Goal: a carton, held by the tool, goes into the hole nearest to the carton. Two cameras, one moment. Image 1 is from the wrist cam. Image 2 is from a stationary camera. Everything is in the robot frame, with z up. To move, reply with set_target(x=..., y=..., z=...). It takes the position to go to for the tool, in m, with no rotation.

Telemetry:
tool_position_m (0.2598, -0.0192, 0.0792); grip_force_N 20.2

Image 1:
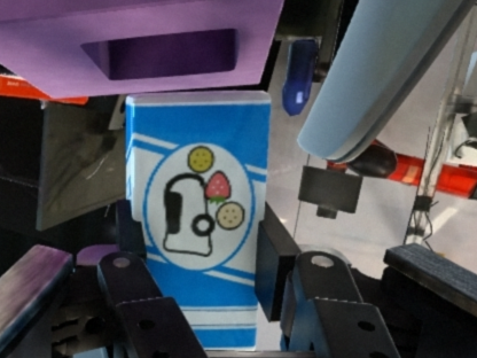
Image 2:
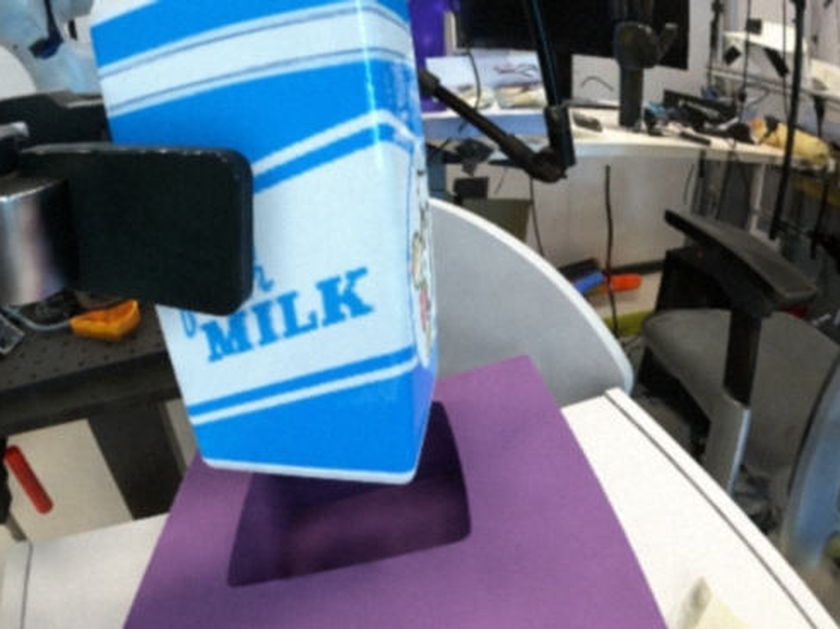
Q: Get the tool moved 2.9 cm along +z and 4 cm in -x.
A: set_target(x=0.2198, y=-0.0192, z=0.1082)
